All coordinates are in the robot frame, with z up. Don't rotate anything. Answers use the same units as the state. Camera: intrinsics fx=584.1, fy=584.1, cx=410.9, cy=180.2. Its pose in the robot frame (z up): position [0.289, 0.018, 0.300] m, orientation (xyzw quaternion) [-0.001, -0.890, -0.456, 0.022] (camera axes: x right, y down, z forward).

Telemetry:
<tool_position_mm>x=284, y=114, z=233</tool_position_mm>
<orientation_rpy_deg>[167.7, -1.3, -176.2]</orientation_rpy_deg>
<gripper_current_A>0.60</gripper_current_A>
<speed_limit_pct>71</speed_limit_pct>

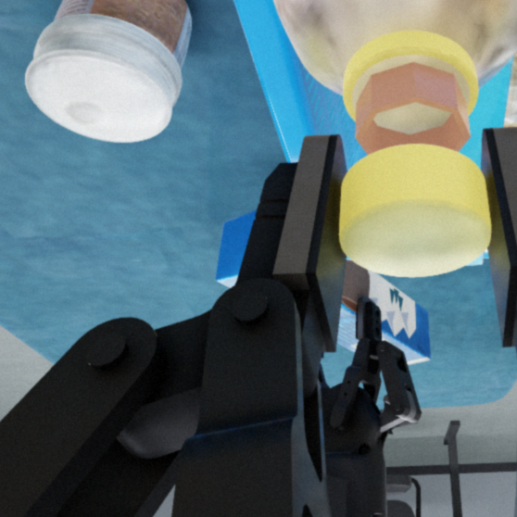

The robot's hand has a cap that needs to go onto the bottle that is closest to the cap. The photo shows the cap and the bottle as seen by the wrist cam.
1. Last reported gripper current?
0.60 A

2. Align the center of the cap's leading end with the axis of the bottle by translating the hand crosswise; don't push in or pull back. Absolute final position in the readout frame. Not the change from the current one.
x=284, y=110, z=233
